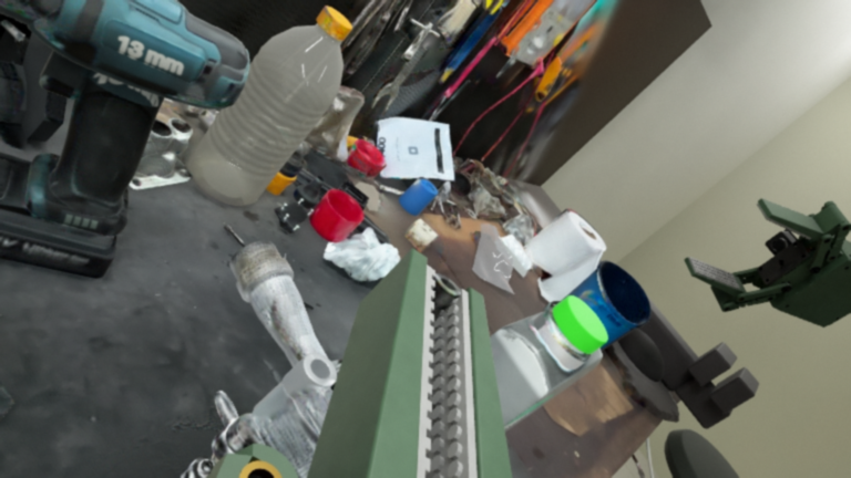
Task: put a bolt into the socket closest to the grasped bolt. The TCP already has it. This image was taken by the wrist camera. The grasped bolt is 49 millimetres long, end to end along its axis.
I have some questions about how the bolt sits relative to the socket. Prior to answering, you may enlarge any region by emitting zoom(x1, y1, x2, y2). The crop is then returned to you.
zoom(260, 310, 390, 440)
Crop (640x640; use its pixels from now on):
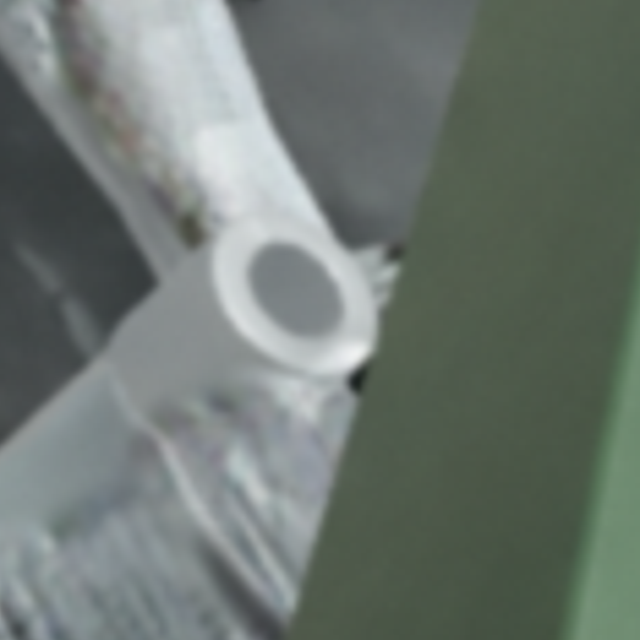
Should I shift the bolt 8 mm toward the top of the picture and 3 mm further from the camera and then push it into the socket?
Yes. It's already straight, so go ahead.
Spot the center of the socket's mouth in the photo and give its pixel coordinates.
(297, 288)
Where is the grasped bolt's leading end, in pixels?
(381, 401)
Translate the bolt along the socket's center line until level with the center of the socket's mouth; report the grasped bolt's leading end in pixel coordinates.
(366, 414)
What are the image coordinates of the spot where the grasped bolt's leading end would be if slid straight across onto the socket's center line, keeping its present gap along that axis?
(312, 274)
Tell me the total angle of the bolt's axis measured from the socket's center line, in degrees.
1
